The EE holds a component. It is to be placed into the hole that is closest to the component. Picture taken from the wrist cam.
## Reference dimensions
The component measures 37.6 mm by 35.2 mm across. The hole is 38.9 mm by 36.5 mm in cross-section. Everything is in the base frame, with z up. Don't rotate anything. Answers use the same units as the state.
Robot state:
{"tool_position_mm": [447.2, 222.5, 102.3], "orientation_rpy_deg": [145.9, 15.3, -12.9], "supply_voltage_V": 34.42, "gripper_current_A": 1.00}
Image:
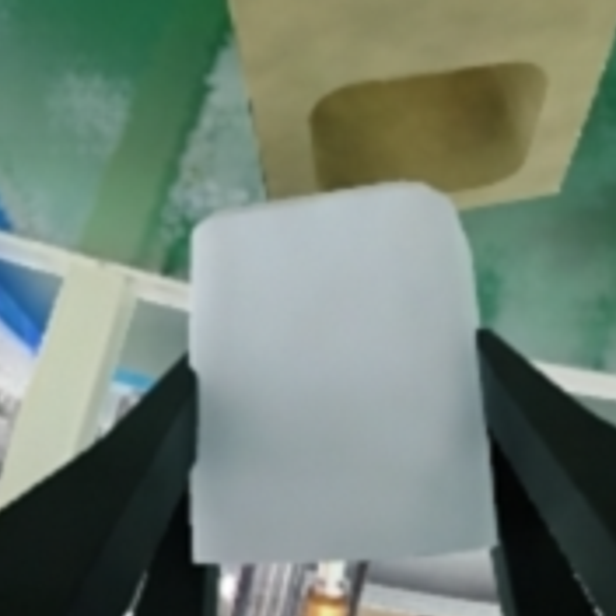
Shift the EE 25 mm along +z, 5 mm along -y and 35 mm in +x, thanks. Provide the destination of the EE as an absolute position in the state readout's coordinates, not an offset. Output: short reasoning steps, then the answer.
Now at [447.2, 222.5, 102.3]
Move by [35.0, -5.0, 25.0]
x: 447.2 + 35.0 = 482.2
y: 222.5 - 5.0 = 217.5
z: 102.3 + 25.0 = 127.3
Answer: [482.2, 217.5, 127.3]
